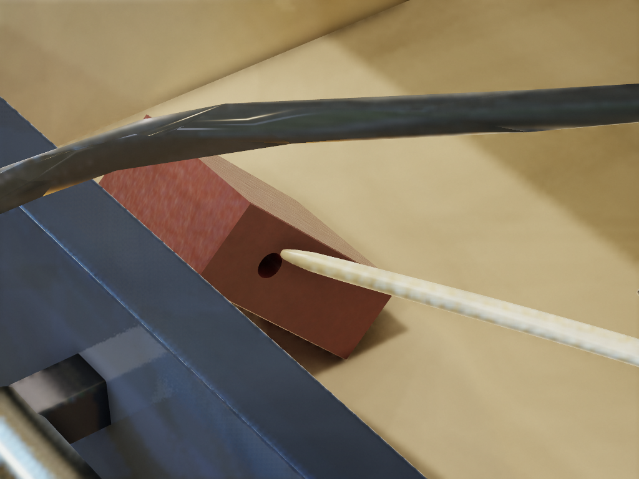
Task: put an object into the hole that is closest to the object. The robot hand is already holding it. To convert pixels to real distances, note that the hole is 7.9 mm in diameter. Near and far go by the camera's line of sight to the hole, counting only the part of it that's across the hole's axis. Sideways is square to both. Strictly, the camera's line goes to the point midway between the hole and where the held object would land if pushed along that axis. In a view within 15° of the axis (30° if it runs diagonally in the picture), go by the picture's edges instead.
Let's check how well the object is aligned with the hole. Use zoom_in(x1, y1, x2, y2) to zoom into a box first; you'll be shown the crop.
zoom_in(220, 160, 400, 340)
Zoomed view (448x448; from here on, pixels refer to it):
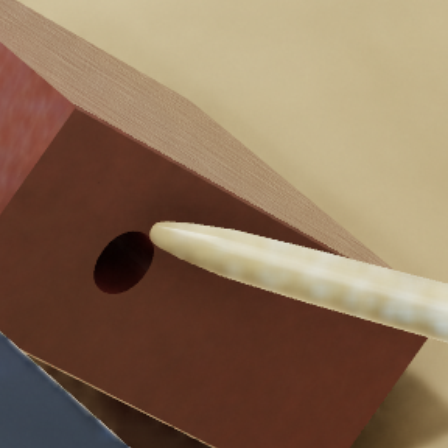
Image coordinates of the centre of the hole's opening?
(123, 262)
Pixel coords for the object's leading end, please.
(156, 232)
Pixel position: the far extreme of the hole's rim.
(142, 278)
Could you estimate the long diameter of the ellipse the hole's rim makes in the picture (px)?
72 px
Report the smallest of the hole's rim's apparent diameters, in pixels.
48 px
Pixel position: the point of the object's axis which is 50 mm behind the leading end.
(407, 304)
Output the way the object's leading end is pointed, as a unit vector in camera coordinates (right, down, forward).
[-0.52, -0.14, 0.84]
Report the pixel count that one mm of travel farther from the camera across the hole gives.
6.1
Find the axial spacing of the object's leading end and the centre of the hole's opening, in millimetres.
7 mm
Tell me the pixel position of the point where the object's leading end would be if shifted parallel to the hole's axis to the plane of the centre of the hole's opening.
(120, 201)
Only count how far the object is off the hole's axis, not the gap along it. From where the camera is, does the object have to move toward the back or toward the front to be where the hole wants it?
back
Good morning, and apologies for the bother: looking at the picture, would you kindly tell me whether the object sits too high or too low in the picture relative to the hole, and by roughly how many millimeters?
Too high, by 5 mm
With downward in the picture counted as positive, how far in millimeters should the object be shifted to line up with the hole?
+5 mm
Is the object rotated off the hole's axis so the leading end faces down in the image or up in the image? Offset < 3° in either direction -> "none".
Down
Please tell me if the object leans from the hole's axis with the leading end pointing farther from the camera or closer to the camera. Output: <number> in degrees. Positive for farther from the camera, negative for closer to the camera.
19
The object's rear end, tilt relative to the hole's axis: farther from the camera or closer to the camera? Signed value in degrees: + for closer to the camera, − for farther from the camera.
19
